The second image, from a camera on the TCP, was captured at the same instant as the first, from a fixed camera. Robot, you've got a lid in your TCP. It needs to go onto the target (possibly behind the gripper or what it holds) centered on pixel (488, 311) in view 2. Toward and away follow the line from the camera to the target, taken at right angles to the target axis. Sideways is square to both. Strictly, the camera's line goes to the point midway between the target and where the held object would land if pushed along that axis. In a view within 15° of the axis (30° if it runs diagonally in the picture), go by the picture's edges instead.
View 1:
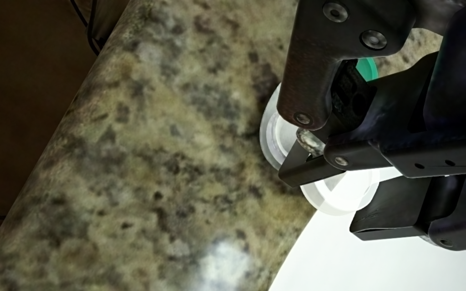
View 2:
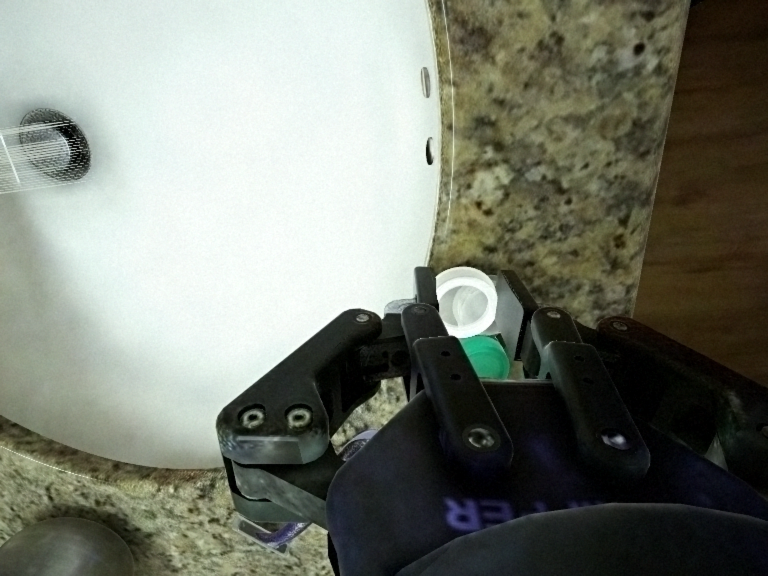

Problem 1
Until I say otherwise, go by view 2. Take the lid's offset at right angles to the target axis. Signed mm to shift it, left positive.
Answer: -9.7 mm
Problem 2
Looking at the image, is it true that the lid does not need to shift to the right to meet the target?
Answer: No
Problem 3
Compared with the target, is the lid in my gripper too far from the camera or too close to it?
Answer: It's too close to the camera.
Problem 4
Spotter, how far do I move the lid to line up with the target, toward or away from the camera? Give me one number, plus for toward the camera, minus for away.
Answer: -15.3 mm
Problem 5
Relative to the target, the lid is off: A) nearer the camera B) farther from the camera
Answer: A
